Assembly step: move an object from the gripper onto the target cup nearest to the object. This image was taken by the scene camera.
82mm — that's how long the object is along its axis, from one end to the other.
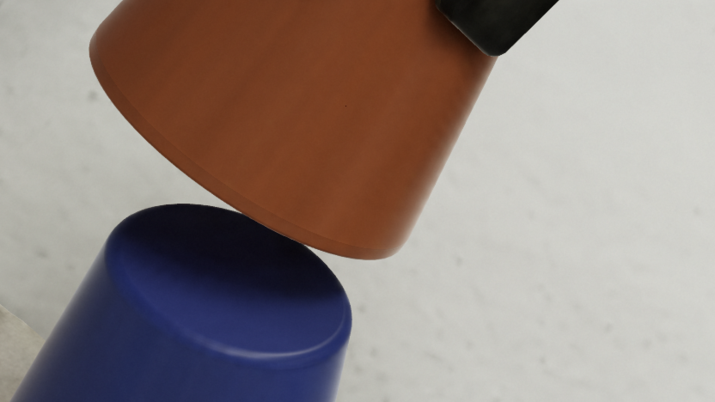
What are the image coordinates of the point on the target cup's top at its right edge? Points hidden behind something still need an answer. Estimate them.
(351, 323)
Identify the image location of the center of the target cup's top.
(232, 276)
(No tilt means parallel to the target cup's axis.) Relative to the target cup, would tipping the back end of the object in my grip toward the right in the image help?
No
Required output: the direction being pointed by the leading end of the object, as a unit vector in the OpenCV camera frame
[-0.55, 0.77, 0.33]
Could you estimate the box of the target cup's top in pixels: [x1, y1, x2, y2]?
[110, 200, 352, 358]
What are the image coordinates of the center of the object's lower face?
(247, 142)
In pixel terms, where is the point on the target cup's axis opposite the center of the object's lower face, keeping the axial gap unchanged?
(260, 206)
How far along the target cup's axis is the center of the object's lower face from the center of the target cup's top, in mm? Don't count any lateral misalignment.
18 mm
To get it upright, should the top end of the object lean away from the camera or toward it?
toward
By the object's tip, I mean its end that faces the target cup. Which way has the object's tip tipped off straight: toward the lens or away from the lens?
Toward the lens, by 11.1°.
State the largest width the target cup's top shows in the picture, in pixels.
252 px
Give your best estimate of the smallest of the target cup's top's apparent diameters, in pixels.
136 px
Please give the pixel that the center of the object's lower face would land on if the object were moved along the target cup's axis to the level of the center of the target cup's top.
(220, 212)
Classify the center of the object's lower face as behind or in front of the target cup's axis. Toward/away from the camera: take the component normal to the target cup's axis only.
Behind
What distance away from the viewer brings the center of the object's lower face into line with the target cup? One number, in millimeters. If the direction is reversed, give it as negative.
-22
